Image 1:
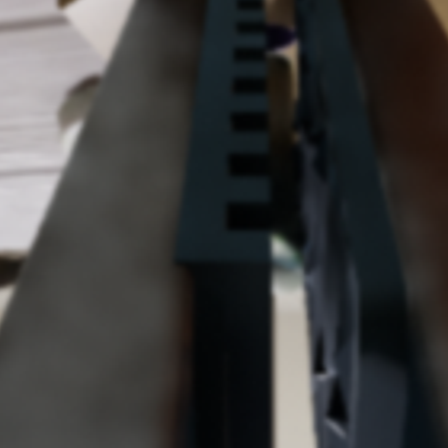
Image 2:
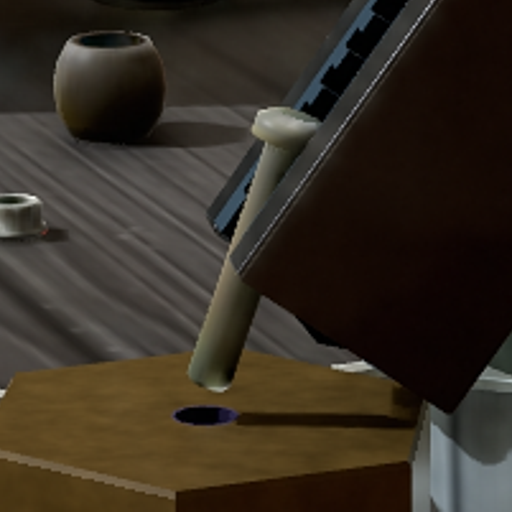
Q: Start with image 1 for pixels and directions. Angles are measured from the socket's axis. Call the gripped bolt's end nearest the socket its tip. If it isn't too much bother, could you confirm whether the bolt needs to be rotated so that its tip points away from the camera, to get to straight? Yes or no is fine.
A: No
